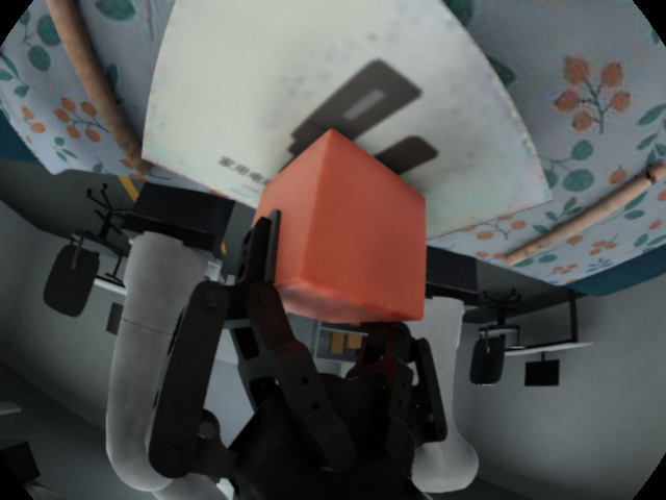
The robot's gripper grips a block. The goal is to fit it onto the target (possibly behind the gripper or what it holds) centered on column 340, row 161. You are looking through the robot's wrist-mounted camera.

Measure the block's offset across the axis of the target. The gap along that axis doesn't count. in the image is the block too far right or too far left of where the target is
too far right
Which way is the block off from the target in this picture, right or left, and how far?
Right, 2.7 mm
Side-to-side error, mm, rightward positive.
2.7 mm
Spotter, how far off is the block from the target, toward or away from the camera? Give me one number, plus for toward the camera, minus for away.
-23.3 mm
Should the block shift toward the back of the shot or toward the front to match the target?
Toward the front
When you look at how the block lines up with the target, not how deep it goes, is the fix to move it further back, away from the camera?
No
